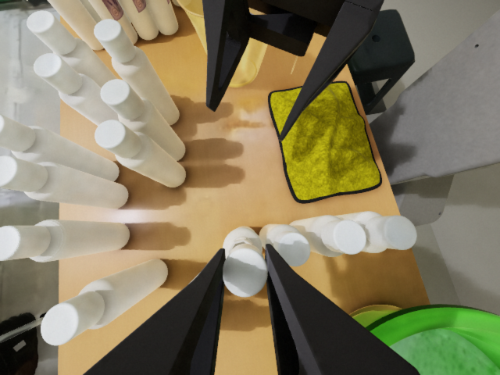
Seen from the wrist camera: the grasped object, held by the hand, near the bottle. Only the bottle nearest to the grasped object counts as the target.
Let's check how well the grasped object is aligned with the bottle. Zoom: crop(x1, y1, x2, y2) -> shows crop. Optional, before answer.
crop(200, 210, 300, 310)
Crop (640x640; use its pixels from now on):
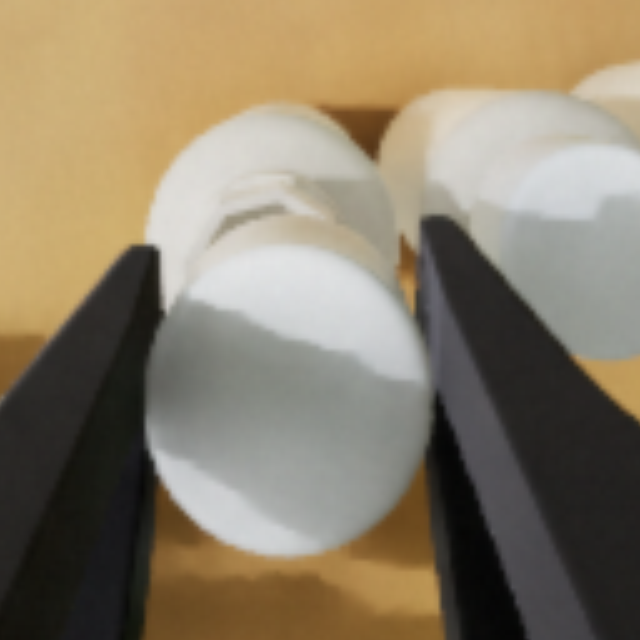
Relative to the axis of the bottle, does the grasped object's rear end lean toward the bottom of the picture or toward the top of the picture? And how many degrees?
0°
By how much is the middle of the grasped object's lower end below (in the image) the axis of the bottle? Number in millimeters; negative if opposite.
3.6
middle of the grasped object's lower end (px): [291, 340]
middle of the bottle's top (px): [267, 276]
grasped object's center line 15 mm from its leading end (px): [289, 376]
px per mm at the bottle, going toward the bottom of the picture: 8.9
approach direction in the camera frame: [-0.02, 0.20, 0.98]
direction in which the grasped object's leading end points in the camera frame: [-0.01, 0.20, 0.98]
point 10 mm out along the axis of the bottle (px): [264, 291]
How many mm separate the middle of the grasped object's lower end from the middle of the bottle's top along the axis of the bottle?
Can't tell exactly when looking along the axis: roughly 11 to 26 mm. A look from the side would settle it.
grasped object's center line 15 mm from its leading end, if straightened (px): [290, 377]
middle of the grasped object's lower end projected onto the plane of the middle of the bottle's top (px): [292, 309]
